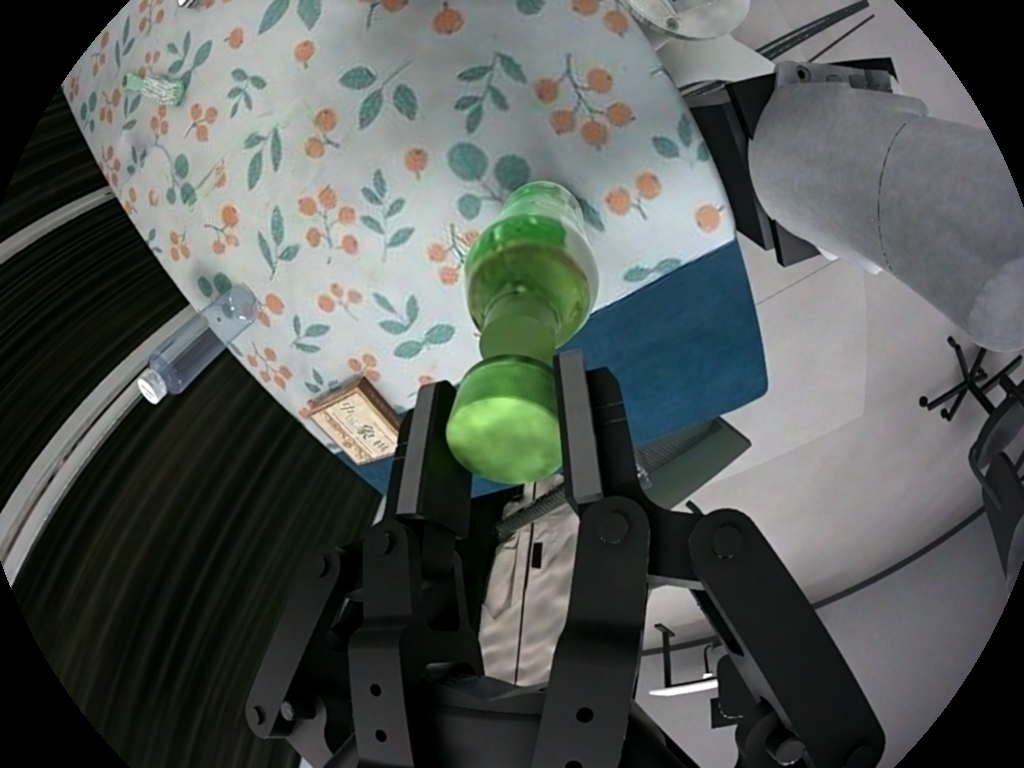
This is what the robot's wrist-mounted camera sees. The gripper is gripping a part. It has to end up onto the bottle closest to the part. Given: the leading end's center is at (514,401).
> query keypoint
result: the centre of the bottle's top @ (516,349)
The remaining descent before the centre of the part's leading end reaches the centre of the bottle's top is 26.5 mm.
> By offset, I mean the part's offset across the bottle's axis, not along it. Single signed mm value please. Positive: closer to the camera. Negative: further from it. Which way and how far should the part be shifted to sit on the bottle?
-0.7
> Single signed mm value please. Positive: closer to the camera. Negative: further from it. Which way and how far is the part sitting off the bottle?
0.7
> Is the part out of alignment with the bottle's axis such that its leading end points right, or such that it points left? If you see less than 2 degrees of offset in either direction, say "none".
none
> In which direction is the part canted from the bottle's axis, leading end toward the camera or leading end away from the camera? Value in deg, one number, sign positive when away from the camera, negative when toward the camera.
1.4
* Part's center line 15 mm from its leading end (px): (507,441)
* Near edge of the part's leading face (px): (522,354)
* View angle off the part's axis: 40.0 degrees
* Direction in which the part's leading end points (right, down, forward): [0.11, -0.60, 0.80]
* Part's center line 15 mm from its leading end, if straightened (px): (507,442)
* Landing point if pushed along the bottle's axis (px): (522,348)
